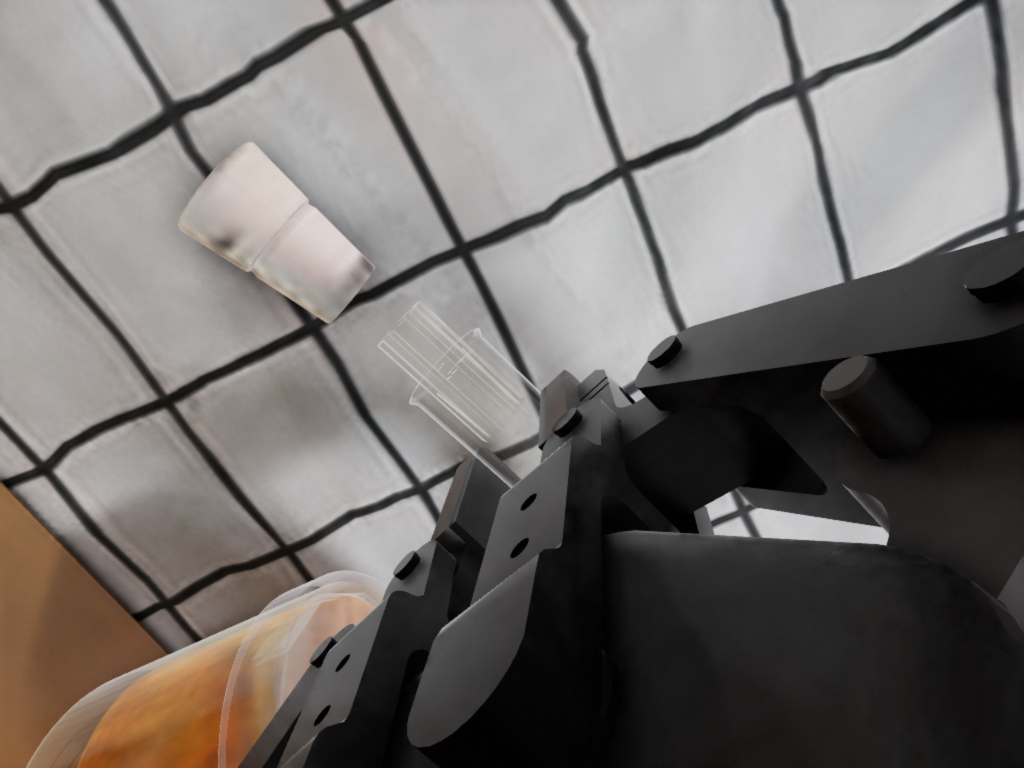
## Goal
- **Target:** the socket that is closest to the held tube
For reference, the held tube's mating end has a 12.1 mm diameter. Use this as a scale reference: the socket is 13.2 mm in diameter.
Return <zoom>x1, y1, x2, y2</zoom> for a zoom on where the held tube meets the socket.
<zoom>290, 140, 630, 480</zoom>
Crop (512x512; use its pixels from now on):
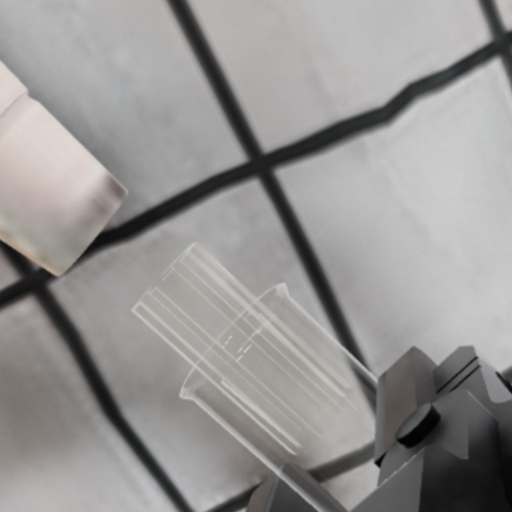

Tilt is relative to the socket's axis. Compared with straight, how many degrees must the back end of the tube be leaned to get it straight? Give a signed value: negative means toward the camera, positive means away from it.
+4.0°

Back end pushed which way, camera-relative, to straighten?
Away from the camera.

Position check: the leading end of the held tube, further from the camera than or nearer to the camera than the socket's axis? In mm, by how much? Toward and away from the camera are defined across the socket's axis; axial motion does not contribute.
Hard to tell from this view: somewhere between 8 mm nearer and 9 mm further. A closer look or another angle would help.

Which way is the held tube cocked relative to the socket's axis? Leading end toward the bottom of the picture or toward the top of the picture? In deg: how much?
up, 3.3°
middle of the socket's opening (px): (94, 235)
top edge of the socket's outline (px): (126, 196)
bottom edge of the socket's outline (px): (62, 273)
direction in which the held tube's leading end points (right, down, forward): [-0.71, -0.66, -0.23]
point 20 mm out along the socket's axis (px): (209, 328)
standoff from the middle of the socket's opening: 10 mm
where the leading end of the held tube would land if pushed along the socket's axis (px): (102, 227)
